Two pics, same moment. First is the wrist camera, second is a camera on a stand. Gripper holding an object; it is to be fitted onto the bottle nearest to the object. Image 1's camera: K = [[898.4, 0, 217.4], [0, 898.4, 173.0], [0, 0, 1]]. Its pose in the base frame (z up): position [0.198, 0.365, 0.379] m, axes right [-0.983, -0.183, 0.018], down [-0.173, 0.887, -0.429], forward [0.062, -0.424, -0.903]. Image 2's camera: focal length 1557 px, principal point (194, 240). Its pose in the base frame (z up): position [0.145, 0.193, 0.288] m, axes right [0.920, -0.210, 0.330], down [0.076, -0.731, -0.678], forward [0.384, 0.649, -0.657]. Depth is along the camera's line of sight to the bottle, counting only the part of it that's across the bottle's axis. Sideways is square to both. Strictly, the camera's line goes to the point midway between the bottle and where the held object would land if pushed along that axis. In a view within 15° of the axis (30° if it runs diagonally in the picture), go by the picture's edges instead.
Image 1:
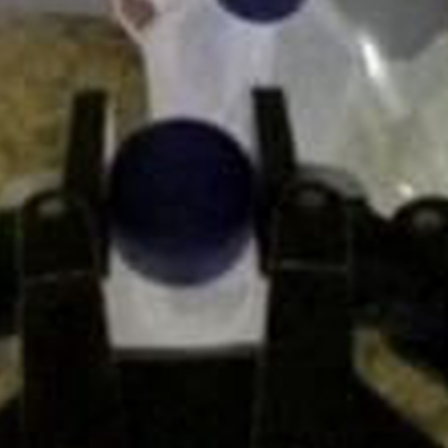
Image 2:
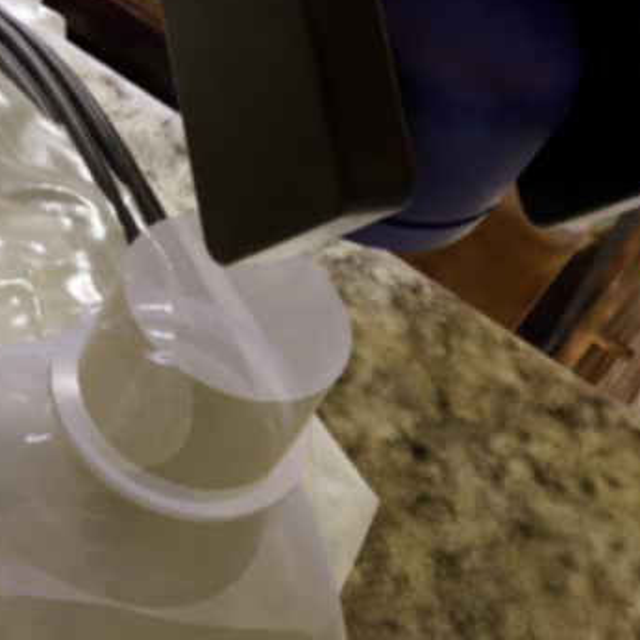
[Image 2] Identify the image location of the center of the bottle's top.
(239, 301)
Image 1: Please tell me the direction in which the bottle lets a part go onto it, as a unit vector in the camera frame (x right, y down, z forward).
[-0.02, 0.43, 0.90]
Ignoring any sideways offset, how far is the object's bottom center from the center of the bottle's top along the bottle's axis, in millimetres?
25.3 mm
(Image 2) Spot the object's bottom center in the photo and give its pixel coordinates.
(349, 126)
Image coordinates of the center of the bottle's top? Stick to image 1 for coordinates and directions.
(193, 261)
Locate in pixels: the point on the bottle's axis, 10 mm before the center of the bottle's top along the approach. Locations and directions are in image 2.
(273, 237)
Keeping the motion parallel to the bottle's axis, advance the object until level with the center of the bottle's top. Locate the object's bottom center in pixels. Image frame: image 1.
(184, 262)
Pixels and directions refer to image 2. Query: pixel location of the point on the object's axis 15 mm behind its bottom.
(422, 14)
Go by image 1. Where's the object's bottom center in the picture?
(182, 221)
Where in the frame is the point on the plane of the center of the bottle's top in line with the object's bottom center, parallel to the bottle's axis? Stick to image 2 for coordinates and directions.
(255, 298)
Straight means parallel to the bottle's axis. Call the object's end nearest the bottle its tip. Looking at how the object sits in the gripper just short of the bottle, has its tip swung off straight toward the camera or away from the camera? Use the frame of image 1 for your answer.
Its tip has swung 4° toward the camera.
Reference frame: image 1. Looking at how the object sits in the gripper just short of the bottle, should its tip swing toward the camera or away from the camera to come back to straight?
Its tip should swing 4° away from the camera.
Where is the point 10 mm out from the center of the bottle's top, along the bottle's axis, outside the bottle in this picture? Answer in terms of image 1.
(192, 246)
